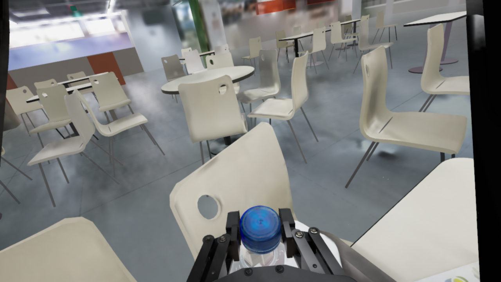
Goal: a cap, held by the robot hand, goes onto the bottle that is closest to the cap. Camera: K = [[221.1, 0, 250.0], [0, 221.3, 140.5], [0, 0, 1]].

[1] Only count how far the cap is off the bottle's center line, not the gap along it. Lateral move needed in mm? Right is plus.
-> -5.1 mm

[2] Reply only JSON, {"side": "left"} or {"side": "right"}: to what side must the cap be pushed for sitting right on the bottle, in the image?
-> {"side": "left"}

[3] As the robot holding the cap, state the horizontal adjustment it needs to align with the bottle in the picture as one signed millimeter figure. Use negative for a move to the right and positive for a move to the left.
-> +5.1 mm

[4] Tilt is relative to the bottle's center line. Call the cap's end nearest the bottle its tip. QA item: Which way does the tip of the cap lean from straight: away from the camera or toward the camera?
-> The tip leans 7° away from the camera.

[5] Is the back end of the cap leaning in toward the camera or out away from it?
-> toward

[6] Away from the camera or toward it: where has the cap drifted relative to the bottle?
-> Toward it

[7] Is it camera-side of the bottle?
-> Yes.

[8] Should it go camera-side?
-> No.

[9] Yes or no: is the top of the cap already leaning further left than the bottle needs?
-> no

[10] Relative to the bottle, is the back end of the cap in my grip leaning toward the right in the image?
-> Yes
